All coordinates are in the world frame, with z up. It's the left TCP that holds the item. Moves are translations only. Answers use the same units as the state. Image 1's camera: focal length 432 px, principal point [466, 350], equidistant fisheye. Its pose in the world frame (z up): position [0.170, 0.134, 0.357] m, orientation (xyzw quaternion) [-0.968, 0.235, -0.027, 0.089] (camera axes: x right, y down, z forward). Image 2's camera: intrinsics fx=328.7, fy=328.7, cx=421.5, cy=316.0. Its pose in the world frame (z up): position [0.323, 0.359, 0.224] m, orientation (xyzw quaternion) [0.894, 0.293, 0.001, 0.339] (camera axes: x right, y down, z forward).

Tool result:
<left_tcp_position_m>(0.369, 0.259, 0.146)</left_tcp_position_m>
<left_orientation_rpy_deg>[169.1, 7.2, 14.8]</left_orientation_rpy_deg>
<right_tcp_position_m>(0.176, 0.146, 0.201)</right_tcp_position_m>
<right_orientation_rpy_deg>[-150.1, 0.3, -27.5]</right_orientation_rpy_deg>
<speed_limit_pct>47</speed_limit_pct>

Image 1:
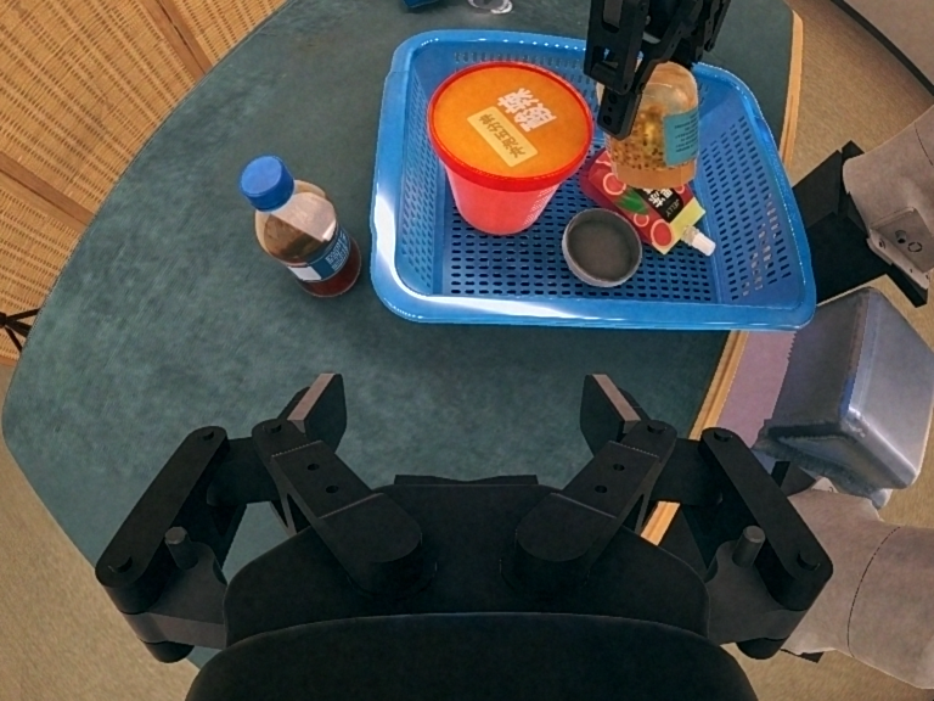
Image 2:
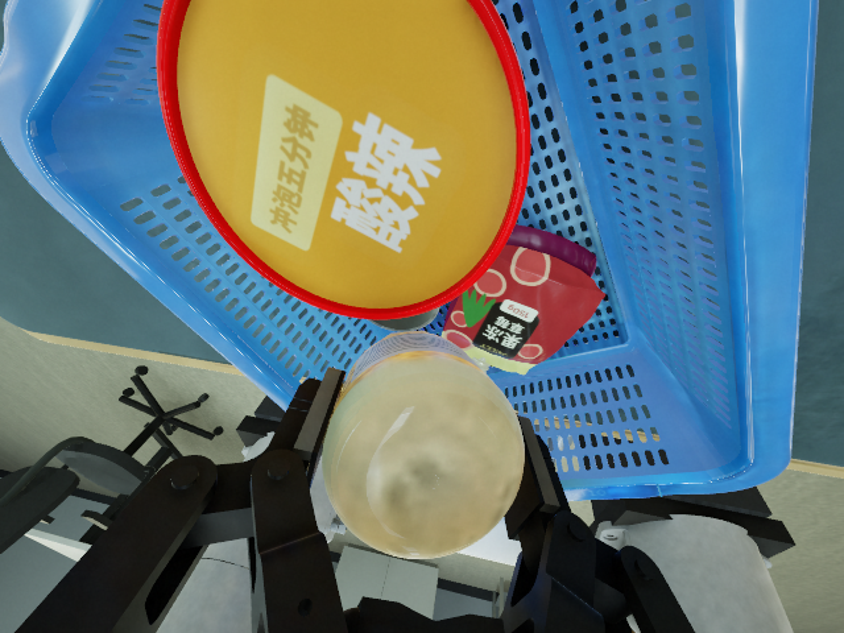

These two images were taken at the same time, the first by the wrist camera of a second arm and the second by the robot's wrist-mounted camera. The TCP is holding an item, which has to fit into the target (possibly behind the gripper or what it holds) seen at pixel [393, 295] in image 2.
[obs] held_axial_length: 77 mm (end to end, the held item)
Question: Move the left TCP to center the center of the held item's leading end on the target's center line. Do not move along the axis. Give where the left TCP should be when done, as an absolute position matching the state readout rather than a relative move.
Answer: (0.342, 0.243, 0.146)
